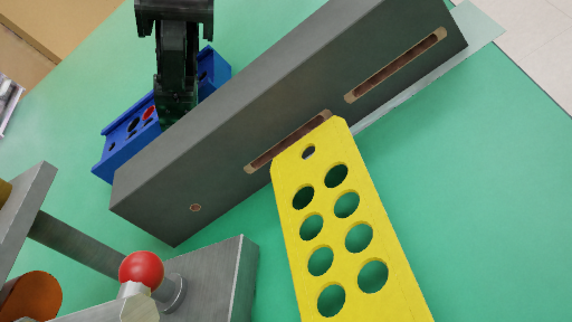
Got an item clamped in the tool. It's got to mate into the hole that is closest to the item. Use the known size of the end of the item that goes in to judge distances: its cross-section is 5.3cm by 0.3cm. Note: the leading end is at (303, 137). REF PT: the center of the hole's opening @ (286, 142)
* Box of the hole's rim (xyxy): [249, 113, 326, 169]
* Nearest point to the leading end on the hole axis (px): (291, 159)
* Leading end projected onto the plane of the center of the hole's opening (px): (298, 121)
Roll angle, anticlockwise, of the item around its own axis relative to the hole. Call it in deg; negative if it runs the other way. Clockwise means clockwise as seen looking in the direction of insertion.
0
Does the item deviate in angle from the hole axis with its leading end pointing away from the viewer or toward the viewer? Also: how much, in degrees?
1 degree away
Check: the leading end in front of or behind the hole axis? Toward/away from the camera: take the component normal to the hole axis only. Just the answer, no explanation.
In front
